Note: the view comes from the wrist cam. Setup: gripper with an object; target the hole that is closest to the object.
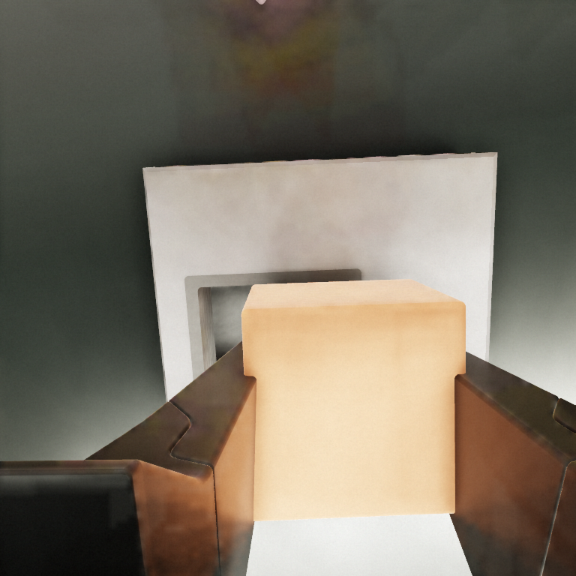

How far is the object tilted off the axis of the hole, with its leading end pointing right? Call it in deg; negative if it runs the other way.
-1
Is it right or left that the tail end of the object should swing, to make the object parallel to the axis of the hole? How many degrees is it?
1° left
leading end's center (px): [334, 359]
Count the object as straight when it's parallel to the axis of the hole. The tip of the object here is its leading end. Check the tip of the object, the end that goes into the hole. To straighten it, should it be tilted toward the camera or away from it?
Toward the camera
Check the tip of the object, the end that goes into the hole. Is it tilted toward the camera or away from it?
Away from it
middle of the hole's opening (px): [277, 355]
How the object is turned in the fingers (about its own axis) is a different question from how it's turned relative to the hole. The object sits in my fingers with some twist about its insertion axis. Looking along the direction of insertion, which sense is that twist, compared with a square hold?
Counterclockwise
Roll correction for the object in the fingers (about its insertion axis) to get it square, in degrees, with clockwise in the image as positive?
2°
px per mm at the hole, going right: 4.1
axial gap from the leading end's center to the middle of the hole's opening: 11.6 mm
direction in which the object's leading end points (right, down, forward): [-0.02, -0.12, 0.99]
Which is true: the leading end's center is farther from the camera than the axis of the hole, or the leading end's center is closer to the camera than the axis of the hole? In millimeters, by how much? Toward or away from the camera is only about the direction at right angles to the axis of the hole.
2.1 mm closer
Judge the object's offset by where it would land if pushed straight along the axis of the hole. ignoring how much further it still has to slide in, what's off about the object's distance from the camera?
it's too close
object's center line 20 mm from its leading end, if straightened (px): [343, 398]
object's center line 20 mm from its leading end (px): [345, 386]
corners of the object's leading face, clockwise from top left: [251, 284], [413, 278], [414, 432], [258, 438]
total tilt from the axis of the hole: 7°
